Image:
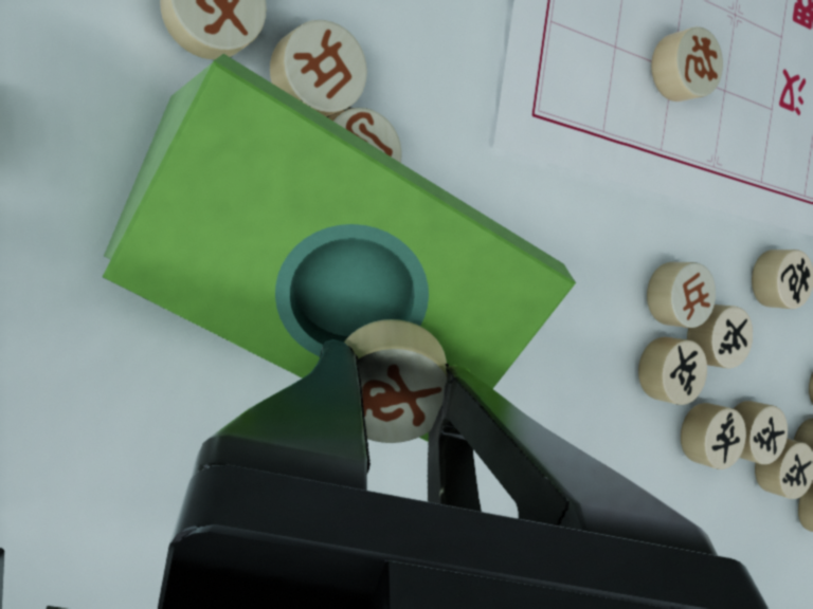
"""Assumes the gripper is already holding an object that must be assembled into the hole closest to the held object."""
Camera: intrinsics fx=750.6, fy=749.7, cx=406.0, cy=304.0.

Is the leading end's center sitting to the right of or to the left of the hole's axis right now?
right
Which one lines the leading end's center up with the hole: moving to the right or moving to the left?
left
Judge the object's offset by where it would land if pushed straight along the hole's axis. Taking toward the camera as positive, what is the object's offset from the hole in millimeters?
-14.9 mm
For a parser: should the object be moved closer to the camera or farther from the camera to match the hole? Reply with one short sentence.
It should be moved closer to the camera.
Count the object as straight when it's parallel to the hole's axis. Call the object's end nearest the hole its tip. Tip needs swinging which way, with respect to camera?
Away from the camera.
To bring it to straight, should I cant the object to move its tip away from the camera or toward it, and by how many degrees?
Tip away from the camera, 4.7°
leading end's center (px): (390, 364)
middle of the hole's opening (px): (352, 296)
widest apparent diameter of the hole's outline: 125 px
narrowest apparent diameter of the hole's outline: 113 px
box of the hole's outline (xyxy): [289, 238, 414, 351]
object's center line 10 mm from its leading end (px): (392, 391)
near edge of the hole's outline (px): (350, 238)
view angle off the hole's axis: 24.4°
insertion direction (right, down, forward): [-0.05, -0.42, 0.91]
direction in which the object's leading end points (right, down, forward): [-0.06, -0.49, 0.87]
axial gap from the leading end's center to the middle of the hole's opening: 4.4 mm
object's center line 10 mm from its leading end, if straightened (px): (392, 388)
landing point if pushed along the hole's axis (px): (389, 355)
